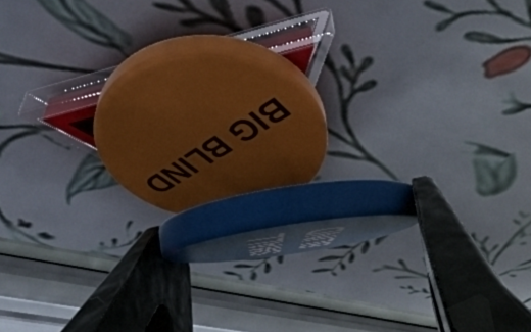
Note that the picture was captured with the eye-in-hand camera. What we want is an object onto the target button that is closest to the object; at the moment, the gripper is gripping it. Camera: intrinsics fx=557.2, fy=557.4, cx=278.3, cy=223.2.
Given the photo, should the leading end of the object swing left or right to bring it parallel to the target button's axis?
Right
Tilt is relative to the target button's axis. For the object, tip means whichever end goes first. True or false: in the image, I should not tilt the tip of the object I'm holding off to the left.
True
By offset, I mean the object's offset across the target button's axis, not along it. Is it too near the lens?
Yes
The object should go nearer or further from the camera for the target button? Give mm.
Further, 1.5 mm.
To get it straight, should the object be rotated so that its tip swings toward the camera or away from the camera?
Away from the camera
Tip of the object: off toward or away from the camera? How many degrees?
Toward, 28.0°
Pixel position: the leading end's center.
[288, 212]
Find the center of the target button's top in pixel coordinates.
[212, 150]
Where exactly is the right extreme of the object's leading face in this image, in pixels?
[412, 196]
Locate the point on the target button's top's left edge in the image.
[94, 150]
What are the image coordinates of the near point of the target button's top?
[204, 51]
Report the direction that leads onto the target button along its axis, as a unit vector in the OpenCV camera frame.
[-0.04, -0.80, 0.60]
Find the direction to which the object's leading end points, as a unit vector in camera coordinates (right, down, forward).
[-0.14, -0.98, 0.15]
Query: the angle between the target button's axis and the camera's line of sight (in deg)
45.4
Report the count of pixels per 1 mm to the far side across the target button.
3.4
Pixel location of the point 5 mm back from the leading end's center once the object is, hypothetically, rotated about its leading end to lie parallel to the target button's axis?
[289, 233]
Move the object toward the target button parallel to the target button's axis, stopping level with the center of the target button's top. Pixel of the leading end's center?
[283, 144]
